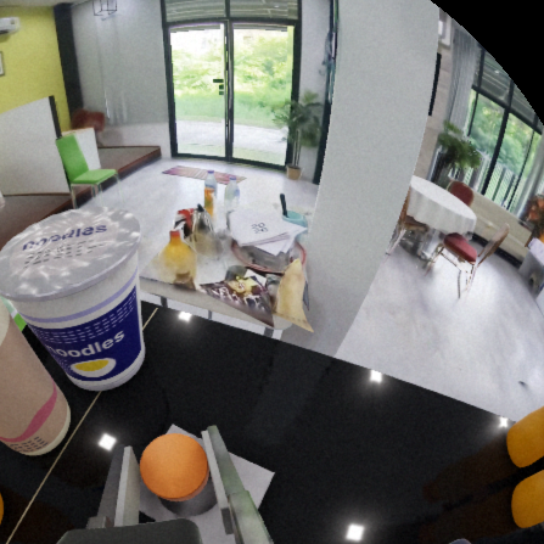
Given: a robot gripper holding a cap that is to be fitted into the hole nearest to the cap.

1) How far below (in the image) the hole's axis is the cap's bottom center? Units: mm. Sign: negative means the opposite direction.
-5.6
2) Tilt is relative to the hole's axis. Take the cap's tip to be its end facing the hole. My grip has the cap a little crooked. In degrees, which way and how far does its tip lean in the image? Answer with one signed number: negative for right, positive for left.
-4°
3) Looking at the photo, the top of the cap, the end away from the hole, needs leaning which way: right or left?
right
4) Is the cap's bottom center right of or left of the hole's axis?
left
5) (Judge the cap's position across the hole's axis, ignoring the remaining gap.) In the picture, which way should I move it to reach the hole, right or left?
right
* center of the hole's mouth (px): (189, 483)
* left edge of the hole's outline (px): (154, 483)
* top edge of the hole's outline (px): (188, 451)
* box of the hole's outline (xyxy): [154, 452, 223, 516]
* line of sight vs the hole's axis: 12°
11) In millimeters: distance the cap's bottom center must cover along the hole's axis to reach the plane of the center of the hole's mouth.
Hard to tell when looking along the axis: about 3 to 20 mm. A look from the side would help.
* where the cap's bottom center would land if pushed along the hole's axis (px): (178, 473)
